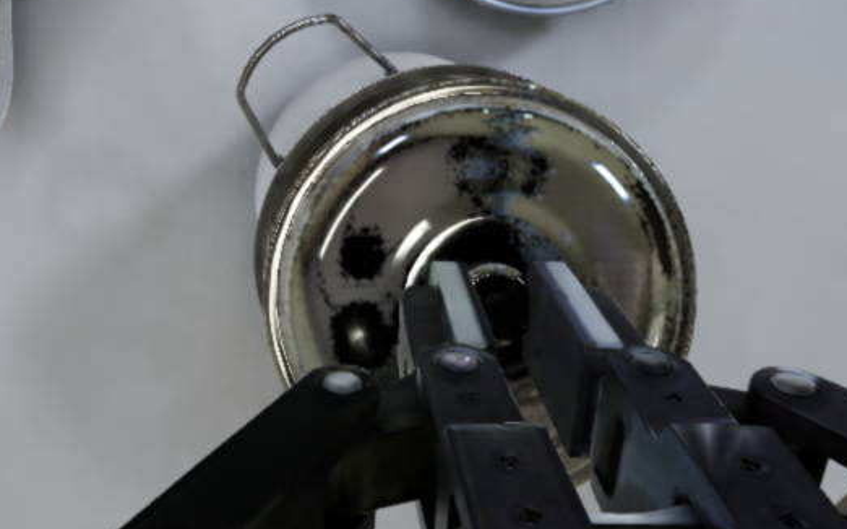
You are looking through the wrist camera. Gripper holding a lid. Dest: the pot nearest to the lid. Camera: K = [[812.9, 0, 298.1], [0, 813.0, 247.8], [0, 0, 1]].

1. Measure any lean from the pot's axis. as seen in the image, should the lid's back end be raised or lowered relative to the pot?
it should be lowered.

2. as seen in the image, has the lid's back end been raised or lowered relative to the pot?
it's been raised.

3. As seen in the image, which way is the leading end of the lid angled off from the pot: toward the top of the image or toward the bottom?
bottom

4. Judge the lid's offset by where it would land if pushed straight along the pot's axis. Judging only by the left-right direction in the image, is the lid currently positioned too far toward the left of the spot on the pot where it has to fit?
No

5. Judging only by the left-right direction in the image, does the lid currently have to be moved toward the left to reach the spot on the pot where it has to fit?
Yes

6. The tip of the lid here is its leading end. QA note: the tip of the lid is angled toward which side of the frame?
Right

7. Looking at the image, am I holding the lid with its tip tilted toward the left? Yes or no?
No

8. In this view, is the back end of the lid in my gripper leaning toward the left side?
Yes
